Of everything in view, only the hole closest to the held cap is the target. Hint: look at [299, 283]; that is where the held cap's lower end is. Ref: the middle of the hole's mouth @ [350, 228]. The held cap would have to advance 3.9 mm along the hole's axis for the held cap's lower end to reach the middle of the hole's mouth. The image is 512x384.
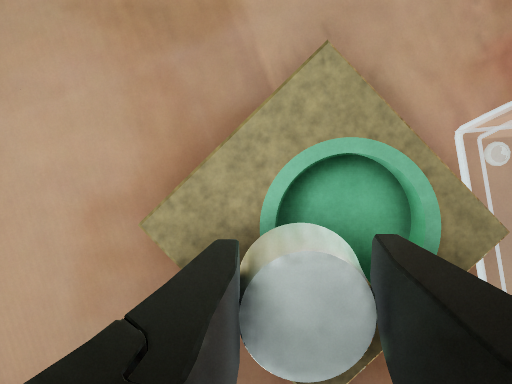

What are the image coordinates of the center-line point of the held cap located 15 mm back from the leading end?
[306, 311]
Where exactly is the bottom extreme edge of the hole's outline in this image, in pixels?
[349, 302]
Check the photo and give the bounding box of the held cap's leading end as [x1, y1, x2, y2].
[237, 222, 361, 342]
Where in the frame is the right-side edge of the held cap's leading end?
[361, 283]
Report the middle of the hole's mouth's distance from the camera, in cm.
11.7 cm
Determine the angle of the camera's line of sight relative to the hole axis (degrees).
11°
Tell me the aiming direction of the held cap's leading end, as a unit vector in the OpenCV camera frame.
[0.00, -0.15, 0.99]
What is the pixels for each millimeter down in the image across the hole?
5.2
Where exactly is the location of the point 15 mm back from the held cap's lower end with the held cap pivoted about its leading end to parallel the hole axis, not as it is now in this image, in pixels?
[305, 303]
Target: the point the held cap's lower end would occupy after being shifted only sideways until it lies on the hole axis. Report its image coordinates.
[353, 230]
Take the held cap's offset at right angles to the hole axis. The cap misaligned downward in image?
Yes
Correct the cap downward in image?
No
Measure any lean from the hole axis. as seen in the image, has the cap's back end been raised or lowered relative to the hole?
it's been lowered.
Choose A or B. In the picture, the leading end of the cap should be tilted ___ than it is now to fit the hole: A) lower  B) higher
A
